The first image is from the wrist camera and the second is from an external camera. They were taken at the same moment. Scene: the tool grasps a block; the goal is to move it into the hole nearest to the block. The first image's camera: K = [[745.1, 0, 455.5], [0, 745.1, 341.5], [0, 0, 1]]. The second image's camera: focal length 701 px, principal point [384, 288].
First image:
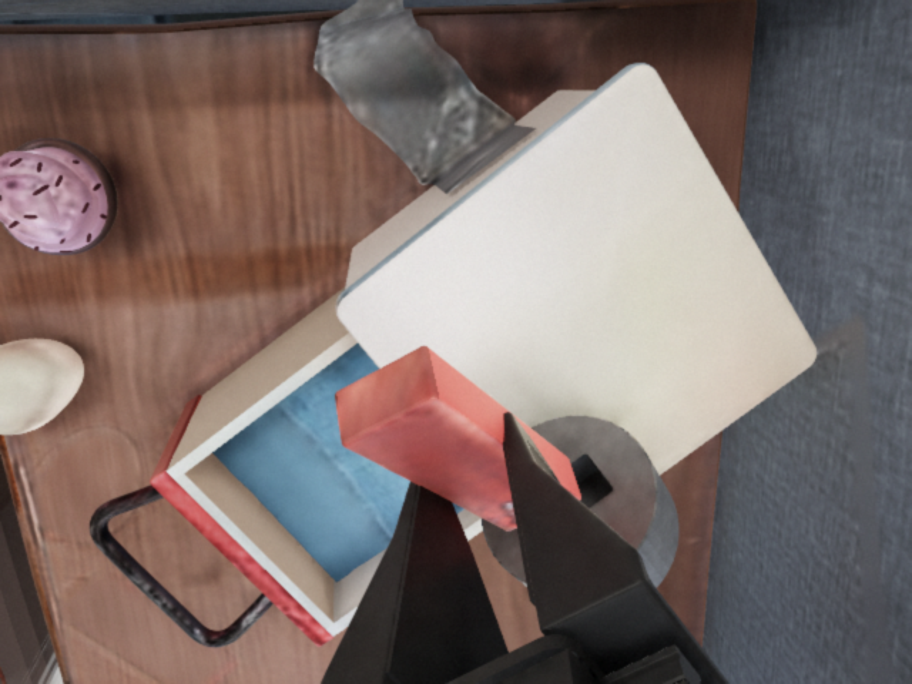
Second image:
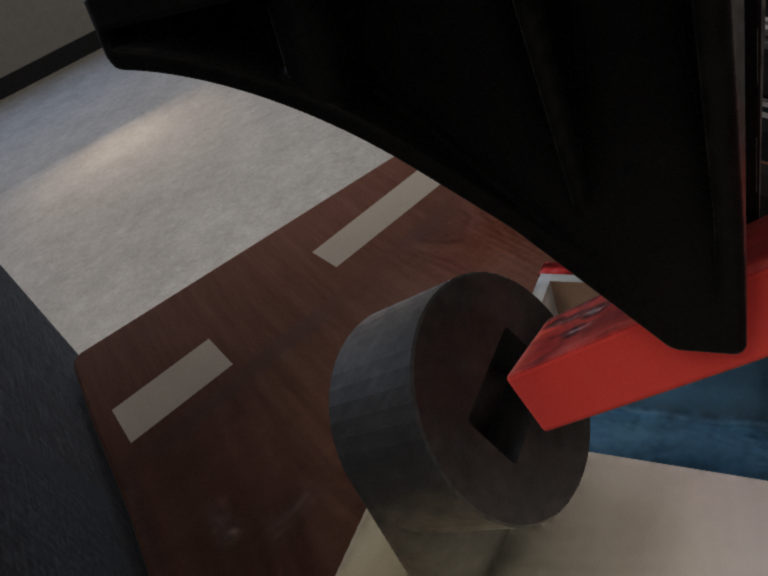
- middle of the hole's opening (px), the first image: [564, 496]
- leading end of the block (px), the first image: [538, 495]
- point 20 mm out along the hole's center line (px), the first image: [542, 471]
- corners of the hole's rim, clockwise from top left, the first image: [516, 503], [586, 452], [614, 489], [541, 543]
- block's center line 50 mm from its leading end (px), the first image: [459, 444]
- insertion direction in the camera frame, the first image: [0.43, 0.53, 0.73]
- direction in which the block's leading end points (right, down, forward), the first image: [0.51, 0.43, 0.75]
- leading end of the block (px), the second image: [544, 373]
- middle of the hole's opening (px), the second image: [510, 392]
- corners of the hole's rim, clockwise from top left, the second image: [505, 325], [548, 368], [515, 465], [467, 421]
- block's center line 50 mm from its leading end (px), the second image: [754, 287]
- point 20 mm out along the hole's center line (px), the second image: [580, 375]
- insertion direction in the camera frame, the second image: [-0.61, 0.29, 0.74]
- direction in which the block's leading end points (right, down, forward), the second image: [-0.62, 0.40, 0.67]
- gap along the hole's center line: 6.2 mm
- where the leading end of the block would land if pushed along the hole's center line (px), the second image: [524, 378]
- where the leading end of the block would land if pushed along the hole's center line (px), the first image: [545, 502]
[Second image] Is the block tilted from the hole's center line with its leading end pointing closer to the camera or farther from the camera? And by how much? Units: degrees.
closer, 3°
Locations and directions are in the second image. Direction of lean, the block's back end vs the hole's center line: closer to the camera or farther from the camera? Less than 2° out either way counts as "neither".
farther
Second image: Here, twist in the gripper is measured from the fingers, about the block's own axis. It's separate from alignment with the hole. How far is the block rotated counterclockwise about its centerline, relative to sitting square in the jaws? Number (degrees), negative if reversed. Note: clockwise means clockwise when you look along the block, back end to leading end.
-5
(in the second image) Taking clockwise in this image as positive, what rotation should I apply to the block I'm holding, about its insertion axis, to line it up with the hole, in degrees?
-17°
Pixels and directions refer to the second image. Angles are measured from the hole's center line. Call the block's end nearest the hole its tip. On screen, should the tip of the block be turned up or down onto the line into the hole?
up
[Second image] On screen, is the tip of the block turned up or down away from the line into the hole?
down
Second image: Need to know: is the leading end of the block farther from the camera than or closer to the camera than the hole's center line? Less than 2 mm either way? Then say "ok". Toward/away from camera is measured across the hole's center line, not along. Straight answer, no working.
farther
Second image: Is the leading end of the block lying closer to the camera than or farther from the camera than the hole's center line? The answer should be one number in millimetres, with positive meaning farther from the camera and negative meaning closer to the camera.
6.2
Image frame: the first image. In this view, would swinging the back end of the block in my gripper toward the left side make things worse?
Yes
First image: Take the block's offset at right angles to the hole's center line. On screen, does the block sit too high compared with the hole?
No
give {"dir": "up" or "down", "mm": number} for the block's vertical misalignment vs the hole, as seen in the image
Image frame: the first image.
{"dir": "down", "mm": 0.7}
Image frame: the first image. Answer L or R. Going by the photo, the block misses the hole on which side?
L
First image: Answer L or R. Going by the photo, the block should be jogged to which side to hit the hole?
R
